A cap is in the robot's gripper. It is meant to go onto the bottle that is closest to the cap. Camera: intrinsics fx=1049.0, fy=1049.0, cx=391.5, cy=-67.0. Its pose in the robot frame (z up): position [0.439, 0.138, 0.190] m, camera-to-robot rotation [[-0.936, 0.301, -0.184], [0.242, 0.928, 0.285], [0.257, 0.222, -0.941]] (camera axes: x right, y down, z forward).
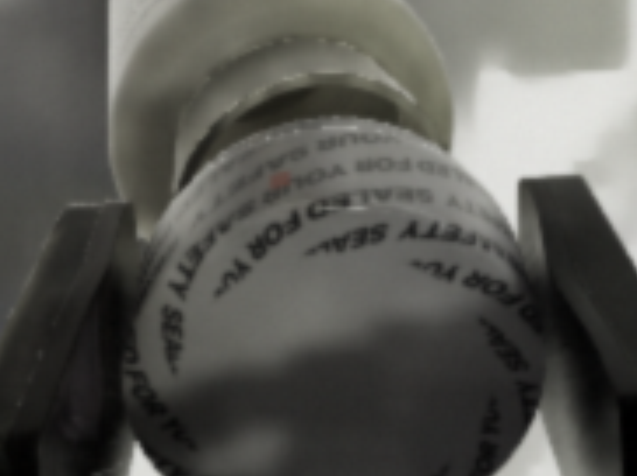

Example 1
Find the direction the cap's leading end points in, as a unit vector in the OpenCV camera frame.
[-0.07, -0.34, 0.94]
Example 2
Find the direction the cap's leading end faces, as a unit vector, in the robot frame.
[-0.21, -0.06, -0.98]
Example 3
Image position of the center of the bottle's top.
(319, 210)
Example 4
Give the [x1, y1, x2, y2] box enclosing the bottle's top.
[172, 74, 456, 339]
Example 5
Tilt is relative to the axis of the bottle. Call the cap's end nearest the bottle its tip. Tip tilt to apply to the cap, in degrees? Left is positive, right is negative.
+12.2°
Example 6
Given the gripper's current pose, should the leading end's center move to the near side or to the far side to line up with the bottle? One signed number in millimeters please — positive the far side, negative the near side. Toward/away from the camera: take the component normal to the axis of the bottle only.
-2.8
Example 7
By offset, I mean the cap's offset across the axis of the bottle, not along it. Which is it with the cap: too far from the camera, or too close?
Too far from the camera, 2.8 mm.
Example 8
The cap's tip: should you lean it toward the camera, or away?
away
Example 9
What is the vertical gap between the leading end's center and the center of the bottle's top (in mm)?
7.3
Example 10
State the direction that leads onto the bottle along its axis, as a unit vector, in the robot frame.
[0.00, 0.00, -1.00]
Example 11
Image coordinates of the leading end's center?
(332, 266)
